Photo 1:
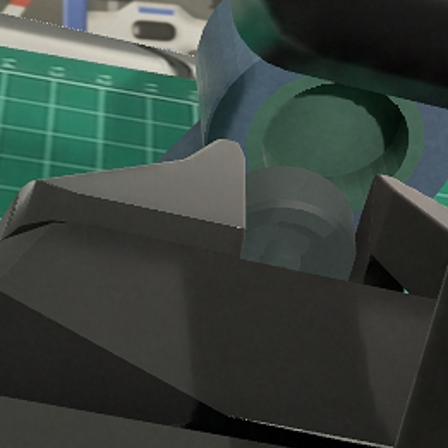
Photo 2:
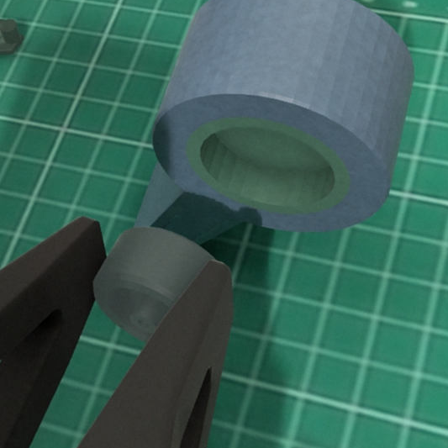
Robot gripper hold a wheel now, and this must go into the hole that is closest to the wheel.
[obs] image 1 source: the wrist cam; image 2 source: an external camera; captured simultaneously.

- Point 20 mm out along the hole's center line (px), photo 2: (237, 266)
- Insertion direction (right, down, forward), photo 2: [0.32, -0.81, 0.49]
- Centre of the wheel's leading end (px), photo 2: (175, 264)

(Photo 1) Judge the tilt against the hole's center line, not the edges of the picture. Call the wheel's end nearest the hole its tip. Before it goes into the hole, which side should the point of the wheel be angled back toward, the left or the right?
It should be angled back toward the left.
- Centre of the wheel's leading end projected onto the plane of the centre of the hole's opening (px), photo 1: (269, 143)
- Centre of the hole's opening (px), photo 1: (336, 144)

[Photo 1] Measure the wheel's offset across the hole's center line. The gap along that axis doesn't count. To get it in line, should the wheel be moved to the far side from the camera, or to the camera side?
To the far side from the camera, 2.8 mm.

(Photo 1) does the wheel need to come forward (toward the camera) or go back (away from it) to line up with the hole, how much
back, 2.8 mm
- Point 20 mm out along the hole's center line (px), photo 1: (353, 221)

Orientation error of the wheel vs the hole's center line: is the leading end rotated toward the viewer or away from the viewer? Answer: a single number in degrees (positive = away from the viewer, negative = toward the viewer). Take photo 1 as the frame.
8
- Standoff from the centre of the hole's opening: 0.0211 m

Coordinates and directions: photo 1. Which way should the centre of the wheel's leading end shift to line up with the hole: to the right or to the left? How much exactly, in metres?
Right, 0.0104 m
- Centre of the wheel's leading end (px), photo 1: (283, 225)
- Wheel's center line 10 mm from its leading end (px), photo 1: (282, 262)
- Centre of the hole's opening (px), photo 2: (266, 168)
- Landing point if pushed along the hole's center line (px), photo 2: (207, 163)

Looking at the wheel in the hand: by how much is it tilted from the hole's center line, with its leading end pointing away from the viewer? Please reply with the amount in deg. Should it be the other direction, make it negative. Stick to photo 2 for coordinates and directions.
3

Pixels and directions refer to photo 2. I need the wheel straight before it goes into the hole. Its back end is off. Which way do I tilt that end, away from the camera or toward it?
Away from the camera.

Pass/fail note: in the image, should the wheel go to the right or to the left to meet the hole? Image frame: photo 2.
To the right

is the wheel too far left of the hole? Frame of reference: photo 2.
yes
